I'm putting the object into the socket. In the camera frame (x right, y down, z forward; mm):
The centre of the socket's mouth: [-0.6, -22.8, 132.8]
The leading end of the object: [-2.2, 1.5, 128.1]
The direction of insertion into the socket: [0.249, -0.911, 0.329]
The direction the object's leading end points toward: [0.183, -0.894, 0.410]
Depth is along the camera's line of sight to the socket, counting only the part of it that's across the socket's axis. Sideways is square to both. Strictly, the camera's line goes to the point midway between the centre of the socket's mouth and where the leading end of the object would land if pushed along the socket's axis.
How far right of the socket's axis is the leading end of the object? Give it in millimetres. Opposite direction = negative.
5
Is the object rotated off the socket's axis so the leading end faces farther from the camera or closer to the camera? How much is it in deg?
5° farther
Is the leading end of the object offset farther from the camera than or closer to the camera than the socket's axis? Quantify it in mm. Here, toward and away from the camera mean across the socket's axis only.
3 mm farther
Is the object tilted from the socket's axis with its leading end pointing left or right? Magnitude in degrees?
3° left
